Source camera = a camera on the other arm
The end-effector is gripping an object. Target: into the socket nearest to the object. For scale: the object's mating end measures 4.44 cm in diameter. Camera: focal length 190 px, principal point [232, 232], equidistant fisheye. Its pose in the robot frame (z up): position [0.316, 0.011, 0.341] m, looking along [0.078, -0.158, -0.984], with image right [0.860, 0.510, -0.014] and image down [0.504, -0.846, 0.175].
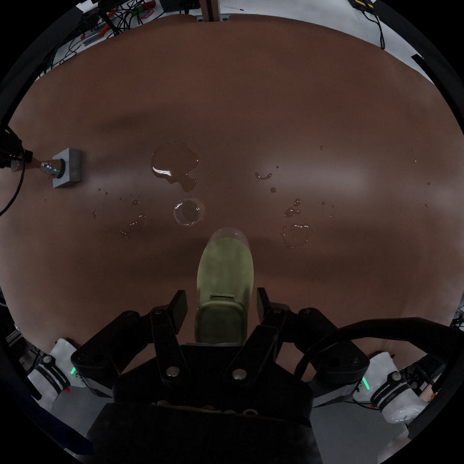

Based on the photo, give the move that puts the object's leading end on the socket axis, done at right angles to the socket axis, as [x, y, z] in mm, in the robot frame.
[3.6, 2.3, 0.0]
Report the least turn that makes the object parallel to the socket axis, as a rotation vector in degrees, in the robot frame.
[5, 2, 0]
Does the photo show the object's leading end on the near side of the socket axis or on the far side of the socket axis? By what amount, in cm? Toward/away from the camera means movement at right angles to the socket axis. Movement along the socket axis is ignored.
Can't tell exactly from this view: probably between 0.70 cm to the near side and 1.10 cm to the far side. A closer look or another angle would help.
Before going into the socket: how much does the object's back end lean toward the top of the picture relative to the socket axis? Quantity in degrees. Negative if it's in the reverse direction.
6
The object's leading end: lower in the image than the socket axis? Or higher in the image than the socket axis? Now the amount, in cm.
Unclear from this view: somewhere between 0.10 cm higher and 0.90 cm lower. A closer look or another angle would help.
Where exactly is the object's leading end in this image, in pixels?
[55, 168]
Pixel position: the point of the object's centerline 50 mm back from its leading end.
[39, 164]
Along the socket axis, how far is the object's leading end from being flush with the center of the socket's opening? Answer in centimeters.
Hard to tell from this far: about 0.40 to 5.50 cm. A closer look would help.
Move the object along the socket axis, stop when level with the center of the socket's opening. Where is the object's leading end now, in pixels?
[58, 169]
